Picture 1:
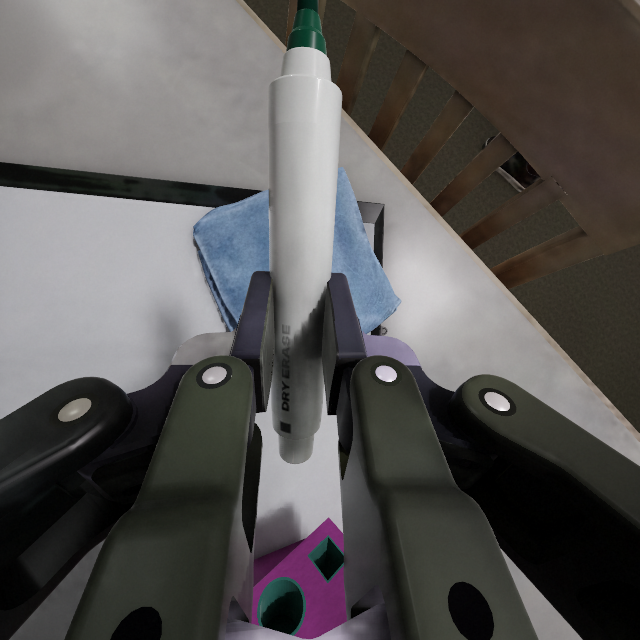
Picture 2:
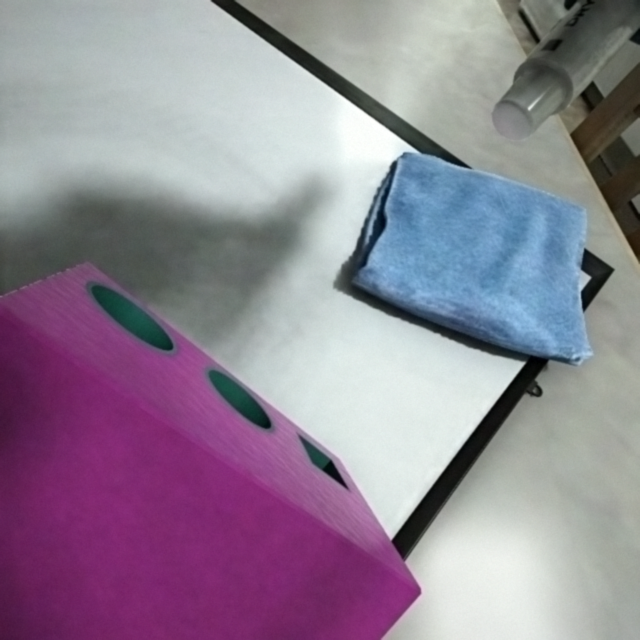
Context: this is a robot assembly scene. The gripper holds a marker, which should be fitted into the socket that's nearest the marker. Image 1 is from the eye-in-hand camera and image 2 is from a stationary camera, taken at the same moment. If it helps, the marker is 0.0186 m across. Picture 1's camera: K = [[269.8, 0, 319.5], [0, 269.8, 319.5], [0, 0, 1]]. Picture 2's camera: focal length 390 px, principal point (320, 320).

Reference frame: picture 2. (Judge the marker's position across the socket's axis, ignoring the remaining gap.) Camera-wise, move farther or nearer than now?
Farther
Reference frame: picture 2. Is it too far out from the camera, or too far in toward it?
Too far in toward the camera, 1 mm.
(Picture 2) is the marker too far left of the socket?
no
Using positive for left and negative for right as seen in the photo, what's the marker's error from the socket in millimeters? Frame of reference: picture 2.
-2 mm
